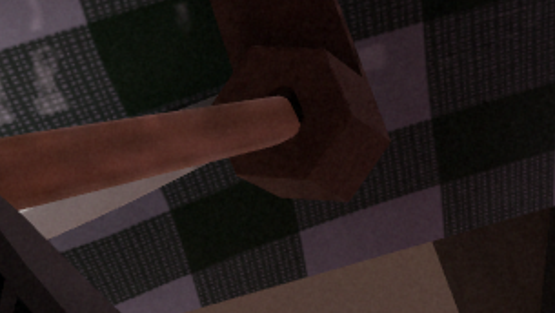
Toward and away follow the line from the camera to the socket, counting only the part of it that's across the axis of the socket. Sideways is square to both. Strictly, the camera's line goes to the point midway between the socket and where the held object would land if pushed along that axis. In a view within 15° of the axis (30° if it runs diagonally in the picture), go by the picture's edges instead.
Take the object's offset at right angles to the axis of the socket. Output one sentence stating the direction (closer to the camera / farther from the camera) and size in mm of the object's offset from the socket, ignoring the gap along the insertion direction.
The object is 5 mm closer to the camera.
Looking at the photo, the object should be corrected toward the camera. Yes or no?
No
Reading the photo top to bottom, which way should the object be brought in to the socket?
Toward the top
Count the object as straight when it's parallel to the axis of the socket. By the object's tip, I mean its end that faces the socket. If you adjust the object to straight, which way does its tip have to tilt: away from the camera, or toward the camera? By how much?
Toward the camera, 12.7 degrees
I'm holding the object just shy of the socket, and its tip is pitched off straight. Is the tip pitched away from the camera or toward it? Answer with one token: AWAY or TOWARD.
AWAY
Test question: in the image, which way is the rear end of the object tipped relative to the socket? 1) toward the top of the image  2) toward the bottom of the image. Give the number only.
2
